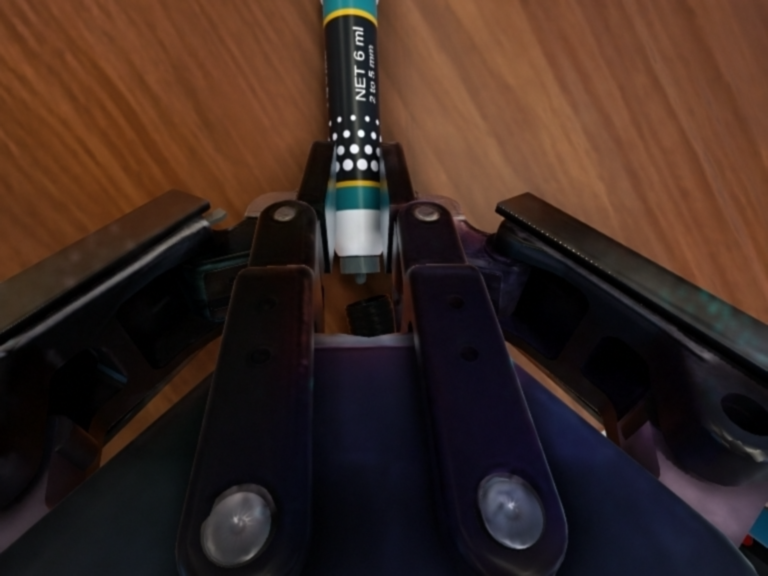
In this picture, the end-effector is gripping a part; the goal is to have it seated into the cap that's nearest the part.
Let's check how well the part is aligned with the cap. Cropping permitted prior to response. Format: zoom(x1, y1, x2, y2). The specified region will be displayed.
zoom(260, 160, 460, 360)
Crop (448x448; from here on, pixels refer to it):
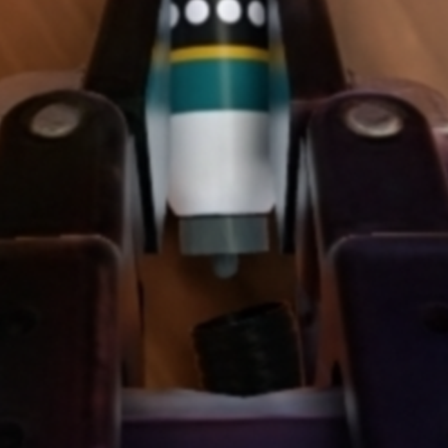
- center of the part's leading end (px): [225, 277]
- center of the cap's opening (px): [238, 316]
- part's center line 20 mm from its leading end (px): [220, 139]
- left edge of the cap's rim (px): [191, 329]
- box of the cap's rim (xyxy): [192, 301, 284, 331]
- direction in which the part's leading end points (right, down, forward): [0.04, 1.00, 0.07]
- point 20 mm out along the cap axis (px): [200, 184]
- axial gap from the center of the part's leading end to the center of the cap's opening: 0.006 m
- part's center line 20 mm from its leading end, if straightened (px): [186, 144]
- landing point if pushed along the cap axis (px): [236, 316]
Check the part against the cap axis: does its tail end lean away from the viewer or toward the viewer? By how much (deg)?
1° away
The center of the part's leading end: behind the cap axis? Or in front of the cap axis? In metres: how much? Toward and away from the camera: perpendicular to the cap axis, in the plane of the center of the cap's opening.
Hard to tell from this view: somewhere between 0.010 m in front and 0.002 m behind. A closer look or another angle would help.
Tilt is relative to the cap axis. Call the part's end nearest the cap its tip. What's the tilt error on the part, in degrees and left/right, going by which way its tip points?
14° left
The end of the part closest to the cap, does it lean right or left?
It leans left.
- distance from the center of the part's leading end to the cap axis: 0.000 m
